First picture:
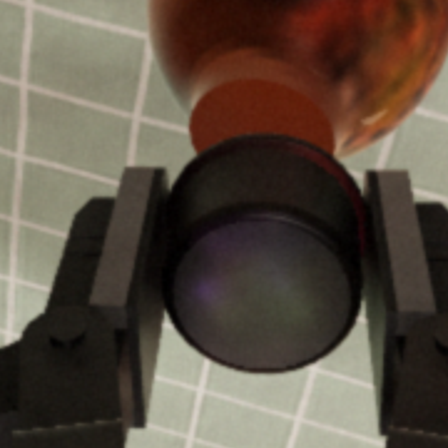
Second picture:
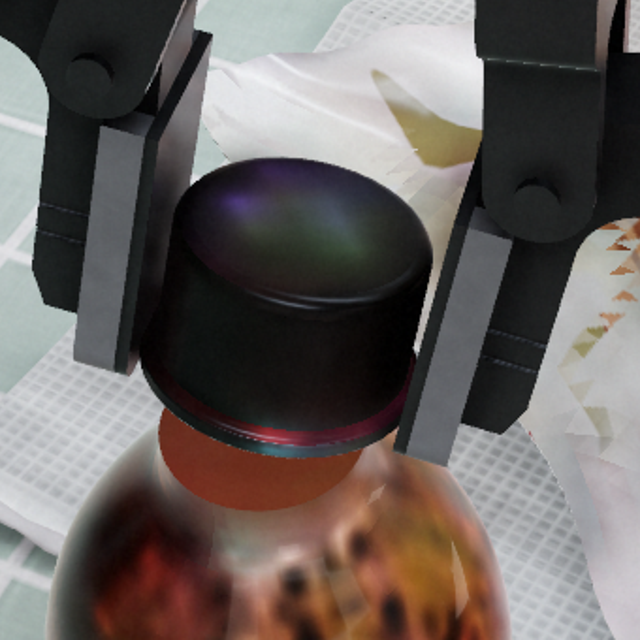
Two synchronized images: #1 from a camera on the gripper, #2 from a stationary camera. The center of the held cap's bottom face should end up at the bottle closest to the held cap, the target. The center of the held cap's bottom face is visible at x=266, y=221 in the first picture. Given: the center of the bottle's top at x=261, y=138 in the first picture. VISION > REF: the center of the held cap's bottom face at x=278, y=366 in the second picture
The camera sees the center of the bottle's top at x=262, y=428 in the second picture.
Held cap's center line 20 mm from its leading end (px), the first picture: x=261, y=292
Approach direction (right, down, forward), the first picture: [0.22, -0.56, 0.80]
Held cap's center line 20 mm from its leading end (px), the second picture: x=304, y=232
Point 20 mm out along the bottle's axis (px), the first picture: x=238, y=217
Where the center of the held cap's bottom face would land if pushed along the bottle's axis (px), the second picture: x=285, y=455
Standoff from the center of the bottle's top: 16.7 mm
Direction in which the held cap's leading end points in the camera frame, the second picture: [-0.17, 0.81, 0.57]
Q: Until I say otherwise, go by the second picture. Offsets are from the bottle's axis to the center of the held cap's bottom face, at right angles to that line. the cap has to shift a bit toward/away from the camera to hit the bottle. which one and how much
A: away, 4.6 mm
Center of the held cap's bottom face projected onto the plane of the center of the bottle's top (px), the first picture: x=282, y=156
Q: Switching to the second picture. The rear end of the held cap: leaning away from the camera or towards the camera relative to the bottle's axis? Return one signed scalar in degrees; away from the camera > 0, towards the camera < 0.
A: +10
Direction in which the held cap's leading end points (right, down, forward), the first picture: [0.08, -0.37, 0.93]
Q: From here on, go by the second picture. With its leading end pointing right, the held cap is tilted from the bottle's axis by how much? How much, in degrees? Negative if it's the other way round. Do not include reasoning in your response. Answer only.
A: -12
